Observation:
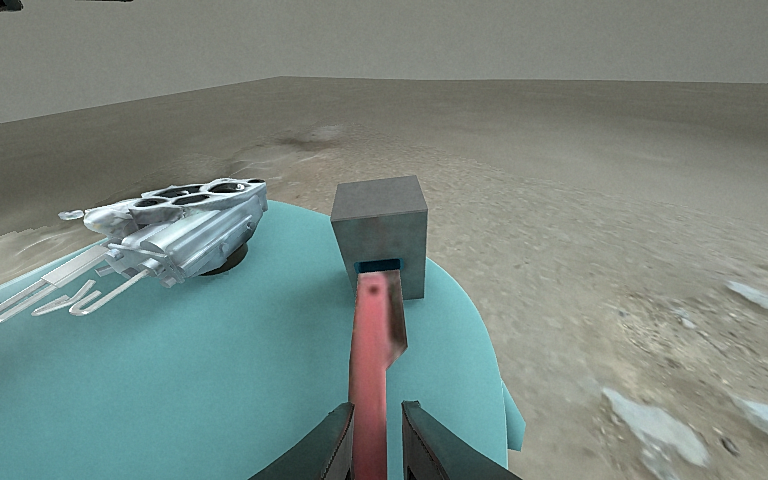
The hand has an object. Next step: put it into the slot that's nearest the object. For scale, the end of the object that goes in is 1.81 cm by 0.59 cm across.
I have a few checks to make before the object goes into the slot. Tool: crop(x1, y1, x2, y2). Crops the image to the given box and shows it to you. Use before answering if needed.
crop(300, 210, 520, 430)
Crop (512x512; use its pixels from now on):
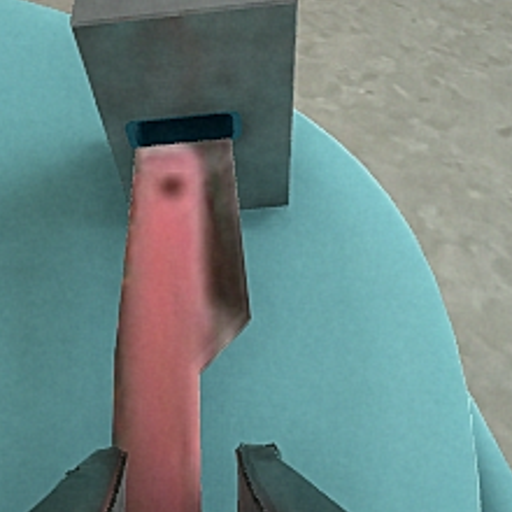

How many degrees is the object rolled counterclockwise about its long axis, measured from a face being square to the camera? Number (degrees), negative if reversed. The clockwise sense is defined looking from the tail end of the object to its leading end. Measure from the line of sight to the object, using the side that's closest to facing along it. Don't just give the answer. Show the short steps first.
Across its leading end, its midline runs from (136, 148) to (230, 144)
Square to the camera, that would run from (136, 147) to (230, 144)
So it's rolled about 1° counterclockwise
Answer: +1

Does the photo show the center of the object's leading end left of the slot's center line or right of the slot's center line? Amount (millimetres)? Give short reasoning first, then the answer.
Leading end at (183, 146), slot at (184, 130)
Gap along the axis ≈ 5.3 mm
Pushed straight in, it lands at (182, 124)
Its miss has a component of 0.9 px left
Scale that way ≈ 5.17 px/mm
Offset = 0.9 / 5.17 = 0.2 mm
Answer: Left, 0.2 mm

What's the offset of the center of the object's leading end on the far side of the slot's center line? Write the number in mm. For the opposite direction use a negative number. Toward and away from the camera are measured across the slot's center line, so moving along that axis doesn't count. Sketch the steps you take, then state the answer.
Leading end at (183, 146), slot at (184, 130)
Gap along the axis ≈ 5.3 mm
Pushed straight in, it lands at (182, 124)
Its miss has a component of 5.9 px closer to the camera
Scale that way ≈ 3.47 px/mm
Offset = 5.9 / 3.47 = 1.7 mm
Answer: -1.7

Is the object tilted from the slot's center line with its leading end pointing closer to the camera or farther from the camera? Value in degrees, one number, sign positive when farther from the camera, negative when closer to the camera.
-7

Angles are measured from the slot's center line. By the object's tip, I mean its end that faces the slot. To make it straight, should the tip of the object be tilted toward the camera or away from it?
The tip should be tilted 7° away from the camera.
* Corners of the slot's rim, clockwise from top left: (130, 122), (233, 112), (234, 137), (137, 147)
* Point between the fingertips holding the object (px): (181, 503)
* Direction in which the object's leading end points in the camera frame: [-0.04, -0.75, 0.66]
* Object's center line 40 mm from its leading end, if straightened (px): (193, 390)
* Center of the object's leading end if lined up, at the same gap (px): (184, 151)
